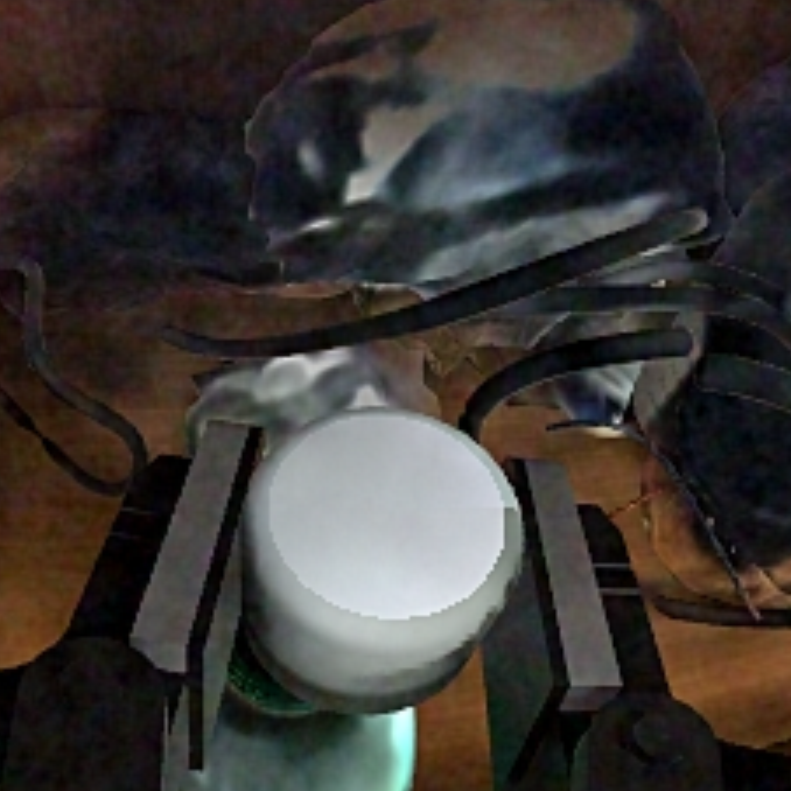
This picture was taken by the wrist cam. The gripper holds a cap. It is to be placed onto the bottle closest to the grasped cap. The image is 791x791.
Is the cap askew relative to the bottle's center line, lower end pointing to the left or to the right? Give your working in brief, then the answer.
Lower end at (362, 602)
20 mm back along its center line: (383, 528)
If it were straight, that would be at (378, 558)
The difference has a component of 5.9 px to the right
At about 9.34 px/mm, that's 5.9 / 9.34 = 0.6 mm
Its rear end leans asin(0.6 / 20) = 2° that way, so its lower end points to the left
Final answer: left
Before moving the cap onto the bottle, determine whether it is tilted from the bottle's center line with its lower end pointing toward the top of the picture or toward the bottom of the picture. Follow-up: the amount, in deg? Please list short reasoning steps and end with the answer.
Lower end at (362, 602)
20 mm back along its center line: (383, 528)
If it were straight, that would be at (378, 558)
The difference has a component of 31.4 px toward the top of the picture
At about 8.74 px/mm, that's 31.4 / 8.74 = 3.6 mm
Its rear end leans asin(3.6 / 20) = 10° that way, so its lower end points toward the bottom of the picture
Final answer: down, 10°
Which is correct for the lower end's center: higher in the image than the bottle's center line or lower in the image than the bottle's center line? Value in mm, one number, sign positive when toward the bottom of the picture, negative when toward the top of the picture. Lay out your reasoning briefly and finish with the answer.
Lower end at (362, 602), bottle at (290, 617)
Gap along the axis ≈ 8.5 mm
Pushed straight on, it lands at (356, 616)
Its miss has a component of 2.4 px toward the top of the picture
Scale that way ≈ 6.93 px/mm
Offset = 2.4 / 6.93 = 0.3 mm
Final answer: -0.3
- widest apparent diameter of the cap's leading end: 242 px
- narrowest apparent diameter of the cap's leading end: 212 px
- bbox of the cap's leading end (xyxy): [239, 500, 480, 715]
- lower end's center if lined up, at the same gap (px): (291, 603)
